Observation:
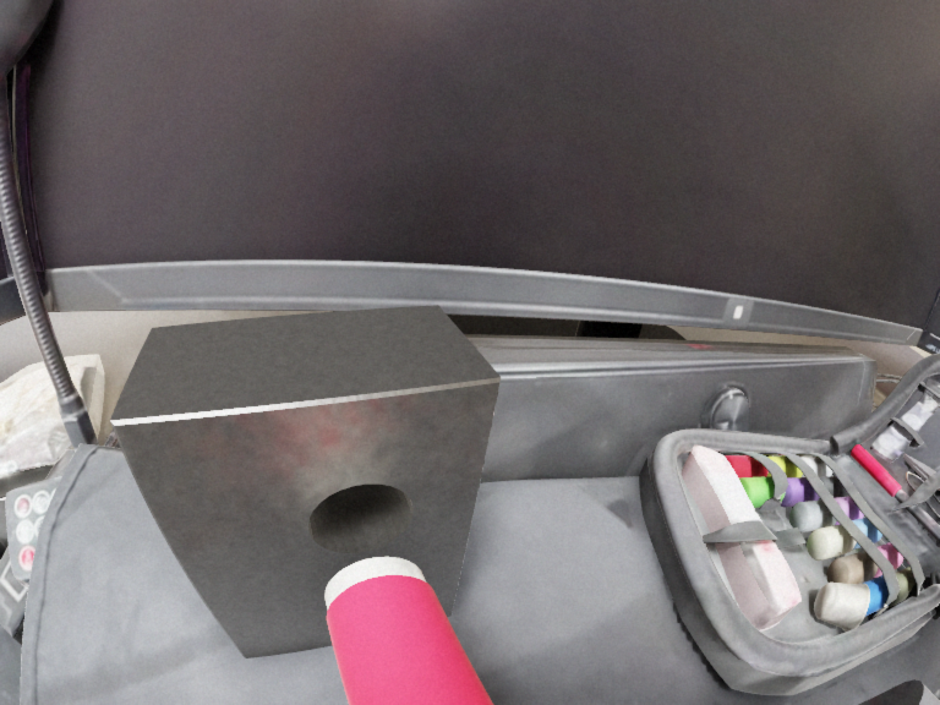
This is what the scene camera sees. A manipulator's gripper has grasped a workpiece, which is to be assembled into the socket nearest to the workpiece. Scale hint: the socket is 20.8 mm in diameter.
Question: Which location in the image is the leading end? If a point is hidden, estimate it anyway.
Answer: (374, 589)

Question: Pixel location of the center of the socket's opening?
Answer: (362, 521)

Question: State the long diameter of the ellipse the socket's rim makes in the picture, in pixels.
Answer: 107

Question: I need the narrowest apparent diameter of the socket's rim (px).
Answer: 66

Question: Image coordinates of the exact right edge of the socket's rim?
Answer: (413, 507)

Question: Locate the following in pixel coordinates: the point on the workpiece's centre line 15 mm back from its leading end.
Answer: (401, 662)

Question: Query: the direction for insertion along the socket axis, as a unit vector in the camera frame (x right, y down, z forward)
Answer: [-0.40, -0.48, 0.78]

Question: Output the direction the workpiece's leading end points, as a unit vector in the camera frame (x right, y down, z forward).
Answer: [-0.40, -0.33, 0.85]

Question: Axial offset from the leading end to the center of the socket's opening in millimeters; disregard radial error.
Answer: 16.0 mm

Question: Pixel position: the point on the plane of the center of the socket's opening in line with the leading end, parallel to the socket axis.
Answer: (352, 518)

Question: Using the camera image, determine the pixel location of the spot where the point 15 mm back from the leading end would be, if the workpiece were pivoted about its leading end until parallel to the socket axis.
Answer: (403, 668)

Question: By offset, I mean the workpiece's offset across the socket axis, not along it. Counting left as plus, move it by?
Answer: -1.6 mm

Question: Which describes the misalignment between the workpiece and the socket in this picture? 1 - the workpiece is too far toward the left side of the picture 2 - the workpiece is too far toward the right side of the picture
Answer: 1

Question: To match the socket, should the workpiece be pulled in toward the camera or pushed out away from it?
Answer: Pushed out

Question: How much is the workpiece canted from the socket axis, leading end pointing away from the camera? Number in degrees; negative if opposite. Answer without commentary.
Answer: 9

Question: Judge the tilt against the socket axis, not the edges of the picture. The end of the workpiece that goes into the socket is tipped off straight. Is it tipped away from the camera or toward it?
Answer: away
